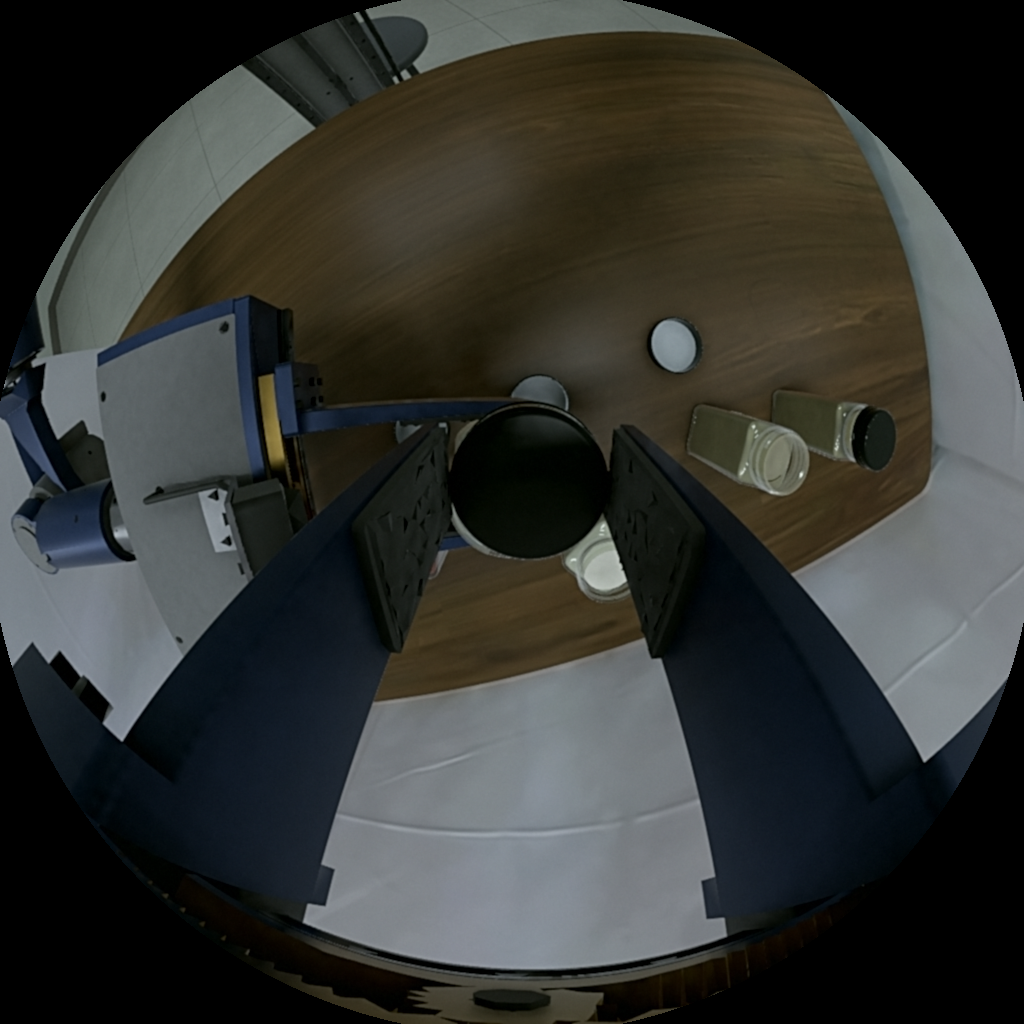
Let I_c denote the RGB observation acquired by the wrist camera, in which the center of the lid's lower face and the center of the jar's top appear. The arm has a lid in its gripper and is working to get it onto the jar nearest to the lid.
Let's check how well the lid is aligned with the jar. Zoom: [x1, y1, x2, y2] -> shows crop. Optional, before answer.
[370, 290, 720, 640]
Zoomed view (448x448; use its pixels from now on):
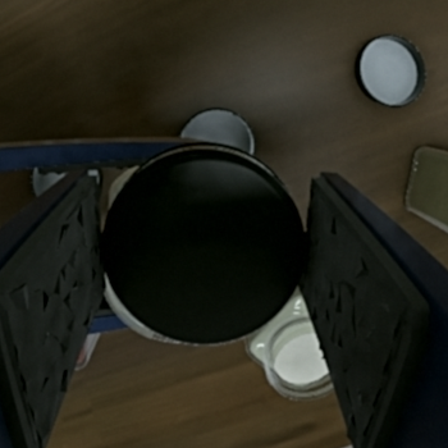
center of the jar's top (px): (176, 276)
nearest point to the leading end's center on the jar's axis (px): (175, 280)
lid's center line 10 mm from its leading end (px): (203, 250)
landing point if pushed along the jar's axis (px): (204, 234)
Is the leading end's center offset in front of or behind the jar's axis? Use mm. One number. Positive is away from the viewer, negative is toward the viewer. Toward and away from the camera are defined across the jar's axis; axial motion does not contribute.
-11
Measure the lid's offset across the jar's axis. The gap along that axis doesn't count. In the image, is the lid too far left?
No
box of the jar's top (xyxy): [100, 199, 254, 344]
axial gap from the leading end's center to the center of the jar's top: 3 mm
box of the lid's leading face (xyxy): [110, 142, 298, 324]
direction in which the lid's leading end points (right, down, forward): [0.06, -0.35, 0.94]
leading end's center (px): (204, 237)
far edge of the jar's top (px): (169, 344)
